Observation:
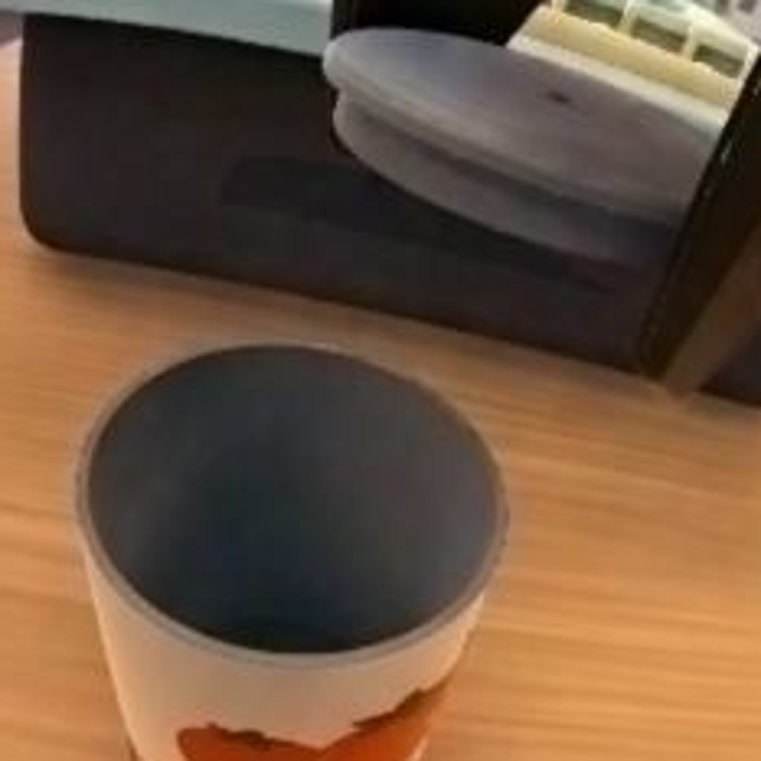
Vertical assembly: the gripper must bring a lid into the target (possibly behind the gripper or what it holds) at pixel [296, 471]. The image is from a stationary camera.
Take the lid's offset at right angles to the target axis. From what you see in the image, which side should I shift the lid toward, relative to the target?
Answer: The left

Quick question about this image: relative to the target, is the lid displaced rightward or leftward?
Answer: It's displaced rightward.

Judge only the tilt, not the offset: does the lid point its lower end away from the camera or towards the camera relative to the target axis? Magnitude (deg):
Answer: Towards, 2°

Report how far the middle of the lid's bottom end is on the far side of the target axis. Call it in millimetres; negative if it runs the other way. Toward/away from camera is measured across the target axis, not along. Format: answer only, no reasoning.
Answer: 20

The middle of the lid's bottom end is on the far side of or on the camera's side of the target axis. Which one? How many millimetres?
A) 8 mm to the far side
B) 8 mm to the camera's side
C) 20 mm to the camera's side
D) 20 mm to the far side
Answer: D
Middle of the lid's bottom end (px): (534, 165)
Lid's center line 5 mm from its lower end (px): (553, 121)
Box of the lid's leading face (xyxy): [332, 93, 721, 270]
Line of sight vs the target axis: 46°
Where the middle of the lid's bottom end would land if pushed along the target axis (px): (453, 387)
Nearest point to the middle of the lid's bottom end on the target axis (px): (349, 197)
